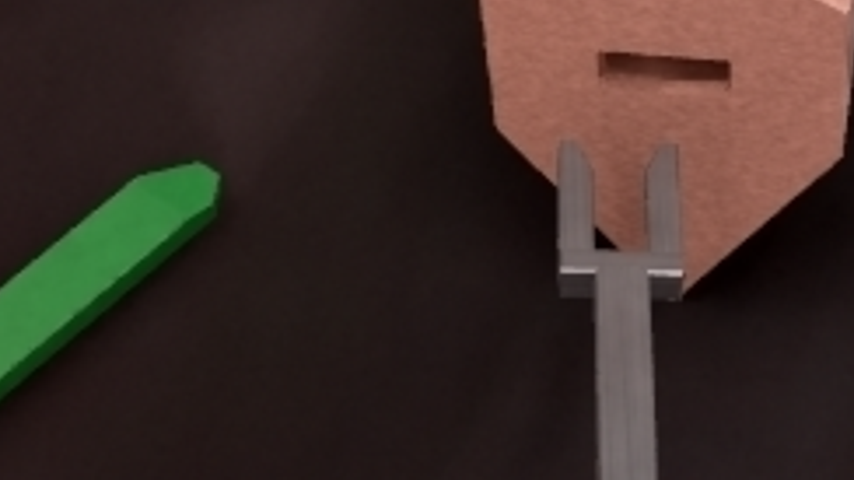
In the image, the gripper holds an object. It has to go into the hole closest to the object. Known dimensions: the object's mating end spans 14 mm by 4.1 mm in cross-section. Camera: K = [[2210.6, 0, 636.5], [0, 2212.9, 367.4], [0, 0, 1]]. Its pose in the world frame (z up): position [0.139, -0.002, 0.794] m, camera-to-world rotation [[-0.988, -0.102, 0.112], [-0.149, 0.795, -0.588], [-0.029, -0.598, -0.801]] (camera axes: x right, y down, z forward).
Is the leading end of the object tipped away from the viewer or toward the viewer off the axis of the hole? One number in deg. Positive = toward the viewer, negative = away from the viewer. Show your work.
Leading end at (617, 152)
30 mm back along its center line: (622, 336)
If it were straight, that would be at (575, 353)
The difference has a component of 21.3 px toward the viewer
At about 5.42 px/mm, that's 21.3 / 5.42 = 3.9 mm
Its rear end leans asin(3.9 / 30) = 7° that way, so its leading end points away from the viewer
=> -7
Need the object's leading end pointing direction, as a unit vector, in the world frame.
[0.18, -0.98, -0.10]
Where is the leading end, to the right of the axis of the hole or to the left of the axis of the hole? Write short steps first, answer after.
Leading end at (617, 152), hole at (663, 74)
Gap along the axis ≈ 11.8 mm
Pushed straight in, it lands at (632, 80)
Its miss has a component of 29.6 px to the left
Scale that way ≈ 8.27 px/mm
Offset = 29.6 / 8.27 = 3.6 mm
=> Left
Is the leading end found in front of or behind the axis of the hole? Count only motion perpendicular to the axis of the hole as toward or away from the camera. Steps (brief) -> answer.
Leading end at (617, 152), hole at (663, 74)
Gap along the axis ≈ 11.8 mm
Pushed straight in, it lands at (632, 80)
Its miss has a component of 12.5 px away from the viewer
Scale that way ≈ 5.73 px/mm
Offset = 12.5 / 5.73 = 2.2 mm
=> Behind
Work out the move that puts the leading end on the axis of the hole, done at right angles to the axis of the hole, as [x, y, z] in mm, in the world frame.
[-3.9, 0.0, 1.6]
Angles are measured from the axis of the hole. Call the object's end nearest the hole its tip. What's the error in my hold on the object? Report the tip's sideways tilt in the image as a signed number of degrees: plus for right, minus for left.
-9°
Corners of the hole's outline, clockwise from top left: (596, 50), (730, 61), (731, 98), (598, 87)
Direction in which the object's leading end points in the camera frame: [-0.03, -0.73, 0.68]
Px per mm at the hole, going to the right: 8.3
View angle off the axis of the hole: 46 degrees
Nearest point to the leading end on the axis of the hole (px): (649, 146)
